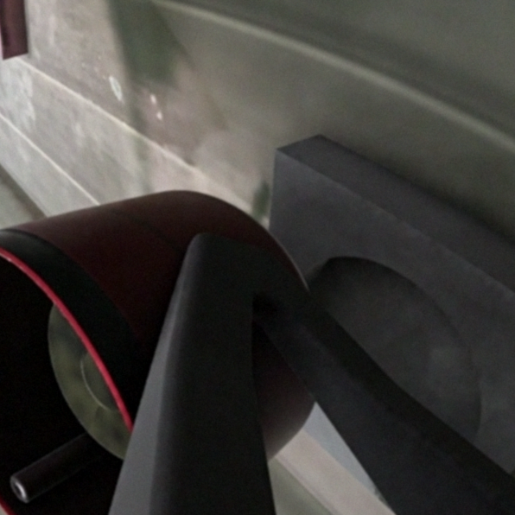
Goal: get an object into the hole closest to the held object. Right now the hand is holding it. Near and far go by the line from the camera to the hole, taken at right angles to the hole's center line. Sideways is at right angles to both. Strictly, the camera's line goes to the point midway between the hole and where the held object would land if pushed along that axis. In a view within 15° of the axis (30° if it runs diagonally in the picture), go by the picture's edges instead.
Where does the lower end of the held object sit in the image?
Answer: (196, 331)
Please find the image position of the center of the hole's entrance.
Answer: (374, 371)
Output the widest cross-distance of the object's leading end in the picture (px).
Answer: 281 px
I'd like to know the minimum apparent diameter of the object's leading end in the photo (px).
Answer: 206 px
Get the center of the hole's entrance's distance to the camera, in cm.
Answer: 14.9 cm
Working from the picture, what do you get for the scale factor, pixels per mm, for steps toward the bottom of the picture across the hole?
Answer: 3.6
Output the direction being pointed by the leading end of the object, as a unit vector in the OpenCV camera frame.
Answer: [0.61, -0.30, 0.74]
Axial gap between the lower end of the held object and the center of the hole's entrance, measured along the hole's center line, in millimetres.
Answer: 40.8 mm
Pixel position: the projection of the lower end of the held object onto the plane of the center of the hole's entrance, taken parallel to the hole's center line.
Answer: (317, 264)
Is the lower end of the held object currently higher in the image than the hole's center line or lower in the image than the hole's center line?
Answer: higher
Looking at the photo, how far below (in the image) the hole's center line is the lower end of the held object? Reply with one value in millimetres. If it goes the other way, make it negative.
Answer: -33.1
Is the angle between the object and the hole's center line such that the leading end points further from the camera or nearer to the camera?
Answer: further
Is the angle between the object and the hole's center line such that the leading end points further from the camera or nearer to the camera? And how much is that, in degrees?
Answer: further, 21.0°
